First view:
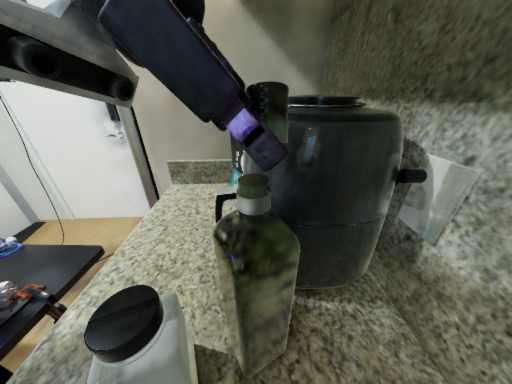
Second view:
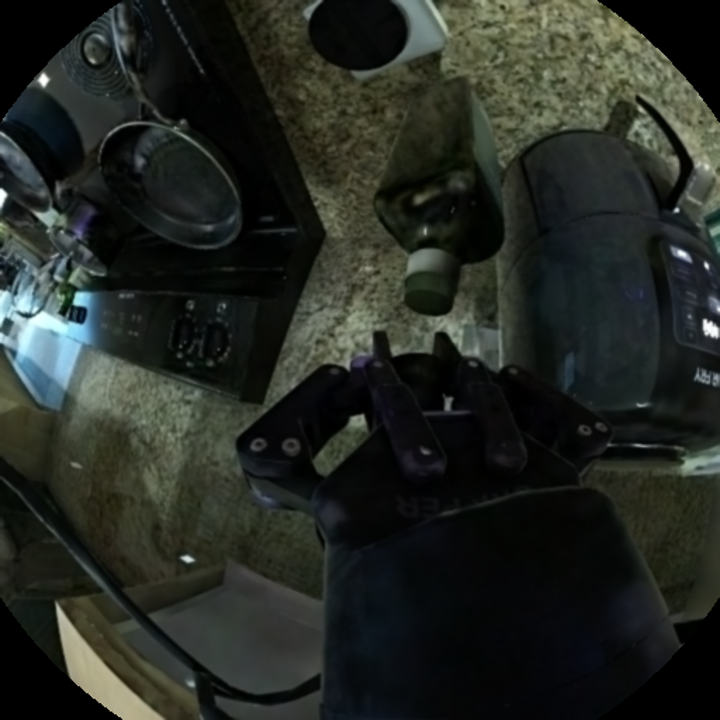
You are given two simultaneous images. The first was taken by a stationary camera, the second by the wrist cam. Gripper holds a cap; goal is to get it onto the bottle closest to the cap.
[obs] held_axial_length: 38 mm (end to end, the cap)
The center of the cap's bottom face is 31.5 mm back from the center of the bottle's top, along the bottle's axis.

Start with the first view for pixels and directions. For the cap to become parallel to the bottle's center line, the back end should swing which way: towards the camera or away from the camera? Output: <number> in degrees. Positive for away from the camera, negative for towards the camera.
-14

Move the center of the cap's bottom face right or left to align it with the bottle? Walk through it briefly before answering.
Leading end at (267, 143), bottle at (253, 179)
Gap along the axis ≈ 31.5 mm
Pushed straight on, it lands at (266, 180)
Its miss has a component of 13.2 px right
Scale that way ≈ 1.17 px/mm
Offset = 13.2 / 1.17 = 11.3 mm
Answer: Left

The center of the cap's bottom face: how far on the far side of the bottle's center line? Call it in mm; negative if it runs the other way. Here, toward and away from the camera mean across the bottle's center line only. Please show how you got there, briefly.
The first view: leading end at (267, 143), bottle at (253, 179)
The second view: leading end at (413, 363), bottle at (428, 303)
Let g be the gap along the axis, d the offset away from the first view's camera, and s the offset to the right in the first view
s ≈ 11.2 mm
In the first view it looks 27.4 mm out along the axis: 0.91 g + 0.42 d - 0.02 s = 27.4
In the second view it looks -2.2 mm across the axis (right is positive): 1.0 d + 0.02 s = -2.2
Solving: g = 31.5 mm, d = -2.4 mm
Answer: -2.4

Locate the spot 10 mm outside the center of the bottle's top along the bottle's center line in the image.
(253, 168)

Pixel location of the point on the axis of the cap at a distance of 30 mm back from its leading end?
(267, 100)

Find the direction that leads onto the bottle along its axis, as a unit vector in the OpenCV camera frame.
[0.01, 0.88, 0.48]

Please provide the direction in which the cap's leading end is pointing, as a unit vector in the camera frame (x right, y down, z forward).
[0.02, 0.97, 0.24]

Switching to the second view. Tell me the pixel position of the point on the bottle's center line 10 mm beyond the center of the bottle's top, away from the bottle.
(425, 319)

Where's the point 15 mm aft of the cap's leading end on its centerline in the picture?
(414, 390)

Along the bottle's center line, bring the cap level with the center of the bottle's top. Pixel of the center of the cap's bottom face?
(422, 313)

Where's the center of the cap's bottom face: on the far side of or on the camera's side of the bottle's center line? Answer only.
Far side
